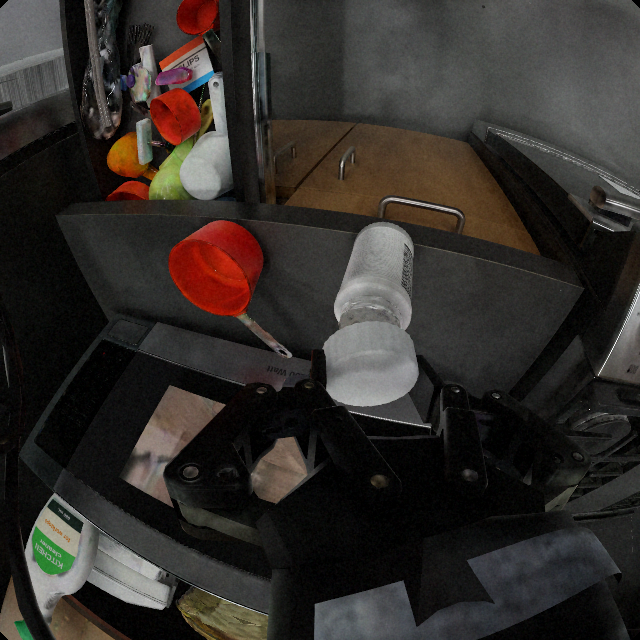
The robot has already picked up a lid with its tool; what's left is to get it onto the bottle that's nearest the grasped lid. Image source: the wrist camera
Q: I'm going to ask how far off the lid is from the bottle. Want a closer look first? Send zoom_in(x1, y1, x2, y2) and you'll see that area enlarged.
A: zoom_in(280, 250, 450, 420)
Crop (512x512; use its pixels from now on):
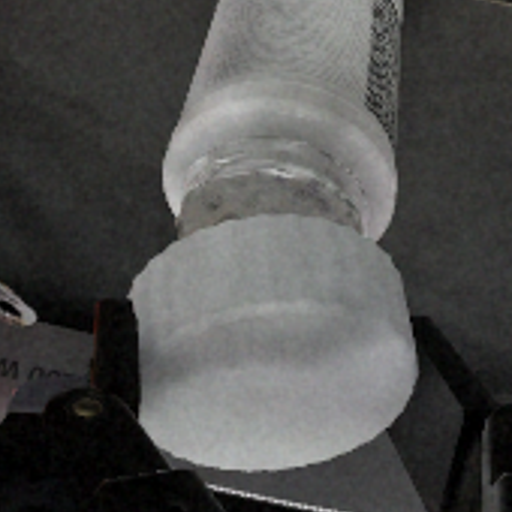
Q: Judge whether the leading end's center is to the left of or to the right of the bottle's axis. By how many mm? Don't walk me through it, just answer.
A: Right, 2.1 mm
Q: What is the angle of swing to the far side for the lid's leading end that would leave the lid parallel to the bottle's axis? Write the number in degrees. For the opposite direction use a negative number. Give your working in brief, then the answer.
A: Leading end at (264, 313)
10 mm back along its center line: (269, 357)
If it were straight, that would be at (255, 357)
The difference has a component of 1.3 px to the near side
At about 3.31 px/mm, that's 1.3 / 3.31 = 0.4 mm
Its rear end leans asin(0.4 / 10) = 2° that way, so its leading end points to the far side
Answer: -2
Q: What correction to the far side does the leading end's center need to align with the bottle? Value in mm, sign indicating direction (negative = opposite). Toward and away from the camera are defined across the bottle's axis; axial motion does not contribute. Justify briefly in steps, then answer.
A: Leading end at (264, 313), bottle at (268, 240)
Gap along the axis ≈ 28.7 mm
Pushed straight on, it lands at (285, 203)
Its miss has a component of 39.4 px to the near side
Scale that way ≈ 3.34 px/mm
Offset = 39.4 / 3.34 = 11.8 mm
Answer: 11.8
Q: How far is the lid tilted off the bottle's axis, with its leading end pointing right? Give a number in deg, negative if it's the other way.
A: -14
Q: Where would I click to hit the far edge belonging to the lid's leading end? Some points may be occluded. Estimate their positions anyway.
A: (248, 393)
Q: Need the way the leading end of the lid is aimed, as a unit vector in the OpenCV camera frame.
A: [0.01, -0.70, 0.72]
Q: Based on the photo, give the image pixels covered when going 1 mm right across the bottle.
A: 4.7
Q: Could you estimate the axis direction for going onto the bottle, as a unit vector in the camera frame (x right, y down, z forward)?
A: [0.25, -0.70, 0.67]
